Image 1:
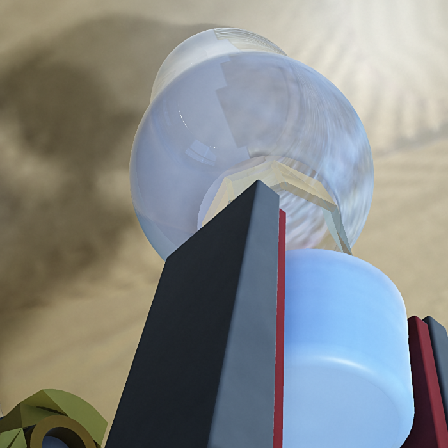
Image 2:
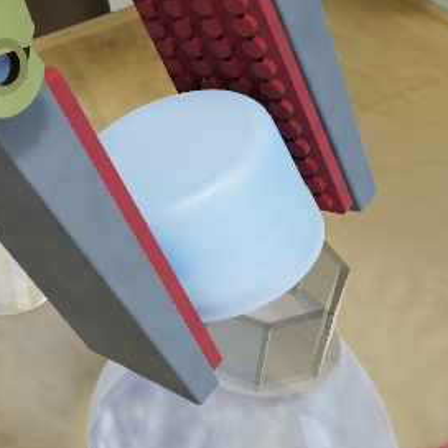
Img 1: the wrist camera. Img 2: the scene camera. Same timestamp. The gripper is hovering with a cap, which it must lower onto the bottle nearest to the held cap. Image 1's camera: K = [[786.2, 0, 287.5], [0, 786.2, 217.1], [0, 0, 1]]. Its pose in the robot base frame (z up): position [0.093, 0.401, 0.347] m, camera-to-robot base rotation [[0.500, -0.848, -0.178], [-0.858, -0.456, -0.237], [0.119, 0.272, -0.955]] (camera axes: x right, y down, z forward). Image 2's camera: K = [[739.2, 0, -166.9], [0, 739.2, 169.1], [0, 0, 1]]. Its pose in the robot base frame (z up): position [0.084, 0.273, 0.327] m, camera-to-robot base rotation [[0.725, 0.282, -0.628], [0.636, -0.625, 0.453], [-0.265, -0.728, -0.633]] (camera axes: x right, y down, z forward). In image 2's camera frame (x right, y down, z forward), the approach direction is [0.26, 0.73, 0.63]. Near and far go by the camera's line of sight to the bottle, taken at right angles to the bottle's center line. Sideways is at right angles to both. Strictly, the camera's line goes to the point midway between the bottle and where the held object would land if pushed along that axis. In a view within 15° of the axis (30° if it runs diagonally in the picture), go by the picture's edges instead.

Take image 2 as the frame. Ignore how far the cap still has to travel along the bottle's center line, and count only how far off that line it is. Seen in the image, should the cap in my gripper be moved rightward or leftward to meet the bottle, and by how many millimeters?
Rightward, 6.6 mm
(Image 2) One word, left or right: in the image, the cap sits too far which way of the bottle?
left
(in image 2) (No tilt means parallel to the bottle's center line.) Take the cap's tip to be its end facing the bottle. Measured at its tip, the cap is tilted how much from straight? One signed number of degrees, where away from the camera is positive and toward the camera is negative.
-3°
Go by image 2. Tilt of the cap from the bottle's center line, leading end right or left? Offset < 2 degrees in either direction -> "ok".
right
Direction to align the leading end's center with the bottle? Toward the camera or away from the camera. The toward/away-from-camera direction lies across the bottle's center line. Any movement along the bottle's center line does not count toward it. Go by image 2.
away
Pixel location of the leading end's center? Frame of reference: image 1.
(311, 316)
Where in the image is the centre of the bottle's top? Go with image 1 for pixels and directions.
(279, 255)
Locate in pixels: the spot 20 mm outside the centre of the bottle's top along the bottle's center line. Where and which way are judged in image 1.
(293, 296)
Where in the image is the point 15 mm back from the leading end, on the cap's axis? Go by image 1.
(309, 386)
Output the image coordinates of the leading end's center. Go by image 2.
(214, 251)
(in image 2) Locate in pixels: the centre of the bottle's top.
(258, 265)
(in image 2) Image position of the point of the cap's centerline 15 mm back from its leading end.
(176, 184)
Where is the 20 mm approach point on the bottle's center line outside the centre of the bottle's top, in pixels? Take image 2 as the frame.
(270, 182)
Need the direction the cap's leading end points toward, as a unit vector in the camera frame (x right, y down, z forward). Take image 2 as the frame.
[0.58, 0.74, 0.35]
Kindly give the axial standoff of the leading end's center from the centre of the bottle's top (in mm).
9.3
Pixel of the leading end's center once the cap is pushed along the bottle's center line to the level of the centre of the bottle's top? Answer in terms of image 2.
(211, 286)
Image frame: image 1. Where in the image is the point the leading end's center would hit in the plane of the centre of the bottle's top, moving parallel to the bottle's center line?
(303, 296)
